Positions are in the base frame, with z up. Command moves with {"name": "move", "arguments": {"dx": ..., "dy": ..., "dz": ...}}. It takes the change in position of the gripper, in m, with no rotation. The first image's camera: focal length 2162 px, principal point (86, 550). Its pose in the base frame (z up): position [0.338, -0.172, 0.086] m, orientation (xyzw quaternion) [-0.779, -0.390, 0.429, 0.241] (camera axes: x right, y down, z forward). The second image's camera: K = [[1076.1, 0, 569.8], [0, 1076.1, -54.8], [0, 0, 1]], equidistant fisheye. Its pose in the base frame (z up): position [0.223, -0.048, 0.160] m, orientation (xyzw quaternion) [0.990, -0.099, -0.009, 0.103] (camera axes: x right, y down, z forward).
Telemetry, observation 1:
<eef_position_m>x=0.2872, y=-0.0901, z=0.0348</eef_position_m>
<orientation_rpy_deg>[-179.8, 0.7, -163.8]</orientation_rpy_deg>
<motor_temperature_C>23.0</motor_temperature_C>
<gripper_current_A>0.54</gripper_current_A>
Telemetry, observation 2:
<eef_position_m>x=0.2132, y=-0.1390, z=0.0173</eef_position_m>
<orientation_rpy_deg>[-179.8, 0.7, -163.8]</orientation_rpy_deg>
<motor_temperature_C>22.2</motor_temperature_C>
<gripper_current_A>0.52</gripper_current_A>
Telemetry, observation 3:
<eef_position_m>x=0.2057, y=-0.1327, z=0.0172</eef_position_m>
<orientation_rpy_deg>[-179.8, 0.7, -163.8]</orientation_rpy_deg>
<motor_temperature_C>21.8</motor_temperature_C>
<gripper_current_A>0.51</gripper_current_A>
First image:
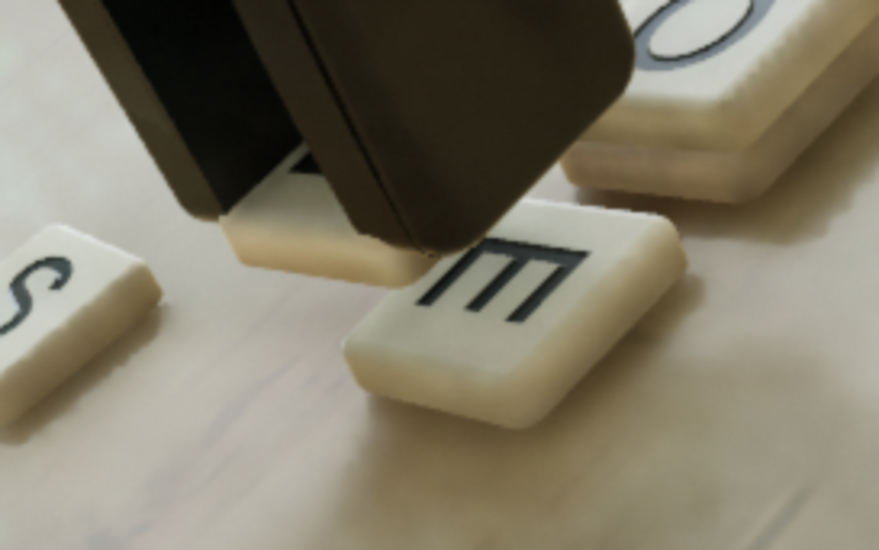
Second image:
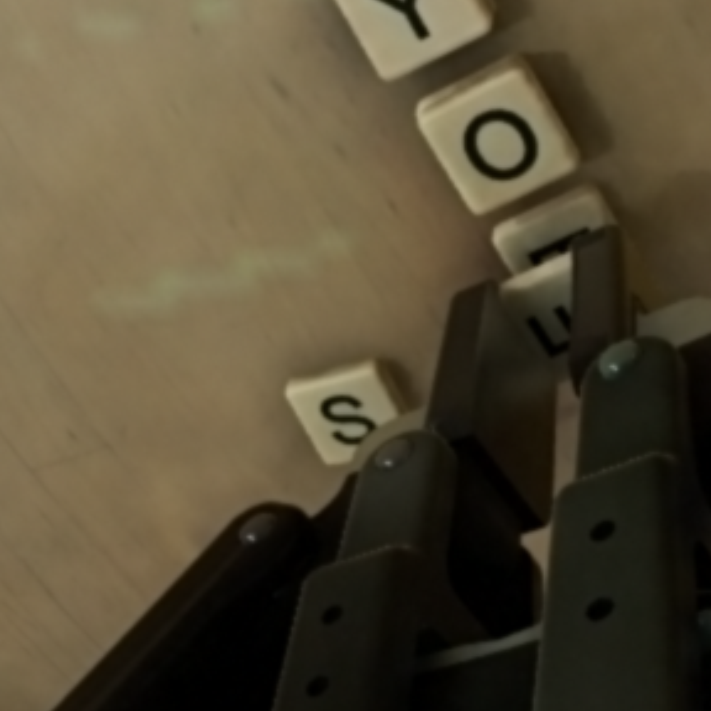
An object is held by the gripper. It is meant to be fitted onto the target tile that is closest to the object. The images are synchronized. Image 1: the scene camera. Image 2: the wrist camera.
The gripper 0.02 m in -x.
{"name": "move", "arguments": {"dx": -0.0200, "dy": 0.0000, "dz": 0.0000}}
